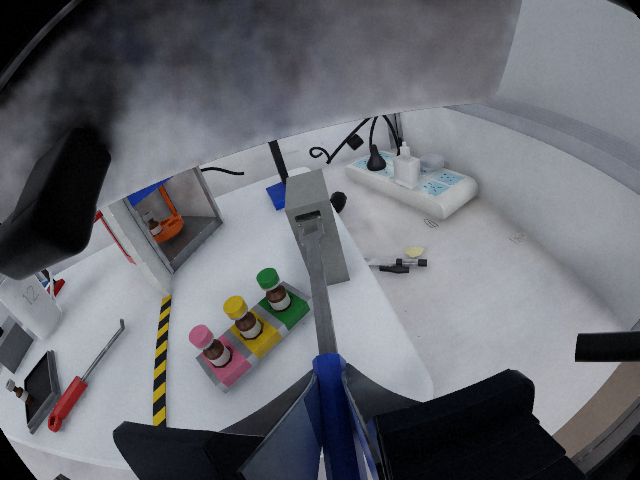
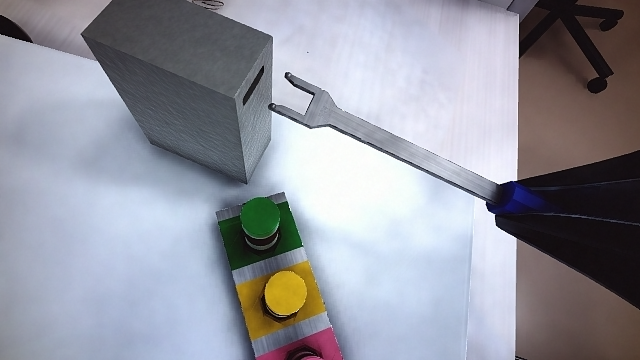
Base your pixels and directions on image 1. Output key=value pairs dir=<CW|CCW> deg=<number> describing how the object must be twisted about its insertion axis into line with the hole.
dir=CW deg=9
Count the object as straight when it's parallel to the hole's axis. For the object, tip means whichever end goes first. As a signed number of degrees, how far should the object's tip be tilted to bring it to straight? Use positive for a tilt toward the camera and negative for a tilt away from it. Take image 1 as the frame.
-5°
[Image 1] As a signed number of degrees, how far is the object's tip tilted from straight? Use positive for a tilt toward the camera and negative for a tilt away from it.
+5°
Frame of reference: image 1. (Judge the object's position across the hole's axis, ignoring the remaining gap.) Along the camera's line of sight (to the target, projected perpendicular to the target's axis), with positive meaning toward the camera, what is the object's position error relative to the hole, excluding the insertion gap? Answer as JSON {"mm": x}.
{"mm": 2.2}
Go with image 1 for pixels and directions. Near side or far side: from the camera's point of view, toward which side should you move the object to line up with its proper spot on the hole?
Far side
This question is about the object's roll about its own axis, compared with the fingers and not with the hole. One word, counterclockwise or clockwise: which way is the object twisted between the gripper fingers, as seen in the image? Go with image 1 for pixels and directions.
counterclockwise
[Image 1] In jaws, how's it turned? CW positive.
-11°
